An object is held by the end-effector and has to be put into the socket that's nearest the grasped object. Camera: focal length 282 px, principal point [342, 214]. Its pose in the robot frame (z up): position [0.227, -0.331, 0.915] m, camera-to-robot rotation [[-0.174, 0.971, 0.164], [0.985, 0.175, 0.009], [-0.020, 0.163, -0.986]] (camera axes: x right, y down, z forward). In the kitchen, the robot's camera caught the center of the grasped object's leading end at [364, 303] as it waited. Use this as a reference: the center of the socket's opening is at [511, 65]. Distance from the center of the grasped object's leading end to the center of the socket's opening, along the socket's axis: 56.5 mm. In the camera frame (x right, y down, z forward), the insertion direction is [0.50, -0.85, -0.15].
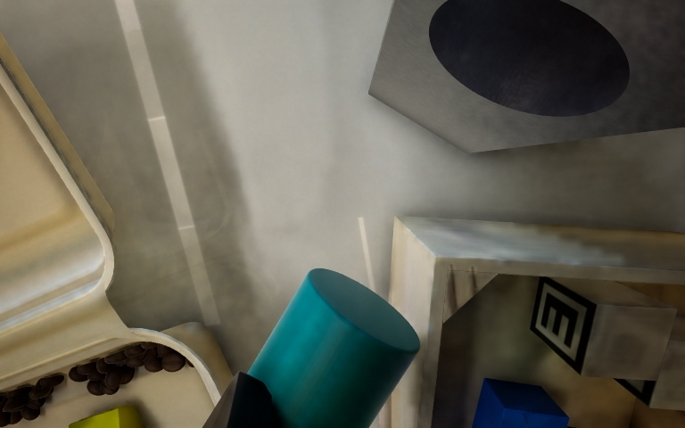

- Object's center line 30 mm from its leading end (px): [298, 409]
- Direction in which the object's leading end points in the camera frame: [0.51, -0.86, -0.07]
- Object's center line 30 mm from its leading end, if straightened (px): [301, 402]
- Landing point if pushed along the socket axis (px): [510, 73]
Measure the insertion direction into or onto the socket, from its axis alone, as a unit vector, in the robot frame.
[-0.94, 0.34, 0.00]
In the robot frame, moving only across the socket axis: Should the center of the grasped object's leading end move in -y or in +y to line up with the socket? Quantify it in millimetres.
-y, 1.3 mm
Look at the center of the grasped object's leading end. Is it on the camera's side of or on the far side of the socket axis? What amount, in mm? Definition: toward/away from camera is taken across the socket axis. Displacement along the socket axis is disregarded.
Far side, 2.6 mm
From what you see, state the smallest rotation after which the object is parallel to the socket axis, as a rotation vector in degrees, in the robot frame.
[2, 4, 1]
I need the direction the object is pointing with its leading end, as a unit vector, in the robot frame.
[-0.93, 0.35, -0.08]
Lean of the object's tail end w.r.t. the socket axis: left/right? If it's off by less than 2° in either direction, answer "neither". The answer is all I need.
neither
